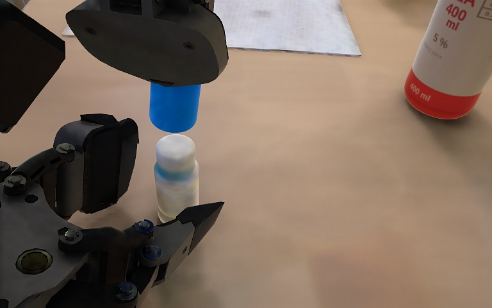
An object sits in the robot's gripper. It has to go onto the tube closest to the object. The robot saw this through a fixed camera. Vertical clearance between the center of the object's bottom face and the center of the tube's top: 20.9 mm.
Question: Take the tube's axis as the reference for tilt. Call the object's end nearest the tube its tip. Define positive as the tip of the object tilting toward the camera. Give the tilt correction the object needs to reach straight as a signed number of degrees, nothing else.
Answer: 3.1
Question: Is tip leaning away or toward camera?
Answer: away
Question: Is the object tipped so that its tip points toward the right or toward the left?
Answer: Its tip points toward the left.
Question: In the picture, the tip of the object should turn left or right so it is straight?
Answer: right
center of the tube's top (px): [175, 146]
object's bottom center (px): [173, 116]
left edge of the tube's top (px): [155, 146]
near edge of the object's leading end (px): [173, 133]
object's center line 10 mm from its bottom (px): [174, 102]
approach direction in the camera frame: [-0.08, 0.71, 0.69]
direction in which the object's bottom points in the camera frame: [-0.18, 0.68, 0.71]
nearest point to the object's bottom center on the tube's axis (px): [174, 116]
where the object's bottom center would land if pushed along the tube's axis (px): [174, 145]
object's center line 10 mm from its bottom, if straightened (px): [172, 101]
